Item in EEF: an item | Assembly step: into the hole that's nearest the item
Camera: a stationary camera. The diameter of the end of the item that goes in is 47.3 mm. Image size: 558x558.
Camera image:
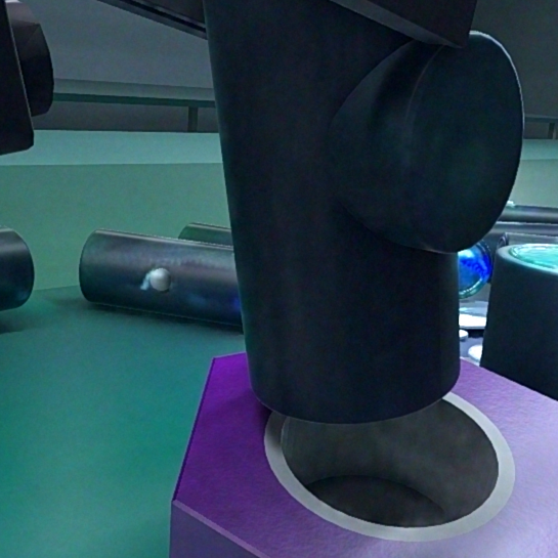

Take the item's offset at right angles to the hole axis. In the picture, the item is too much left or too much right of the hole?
Too much left
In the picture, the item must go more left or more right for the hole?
More right
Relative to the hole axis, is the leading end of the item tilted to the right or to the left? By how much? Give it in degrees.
13° right
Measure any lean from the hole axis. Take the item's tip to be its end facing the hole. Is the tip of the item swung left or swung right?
It's swung right.
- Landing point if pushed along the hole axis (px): (348,411)
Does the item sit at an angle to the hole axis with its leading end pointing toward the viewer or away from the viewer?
Toward
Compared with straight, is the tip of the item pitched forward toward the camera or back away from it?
The tip is pitched forward toward the camera.
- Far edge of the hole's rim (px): (399,383)
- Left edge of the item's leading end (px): (253,377)
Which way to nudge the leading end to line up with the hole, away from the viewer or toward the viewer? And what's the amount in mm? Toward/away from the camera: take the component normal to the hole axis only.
9 mm toward
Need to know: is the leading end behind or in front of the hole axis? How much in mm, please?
9 mm behind
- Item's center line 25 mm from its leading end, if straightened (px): (371,282)
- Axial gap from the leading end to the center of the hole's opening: 10 mm
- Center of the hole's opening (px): (389,447)
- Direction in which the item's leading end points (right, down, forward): [0.08, 0.91, 0.41]
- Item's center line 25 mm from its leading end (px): (347,273)
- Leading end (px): (354,376)
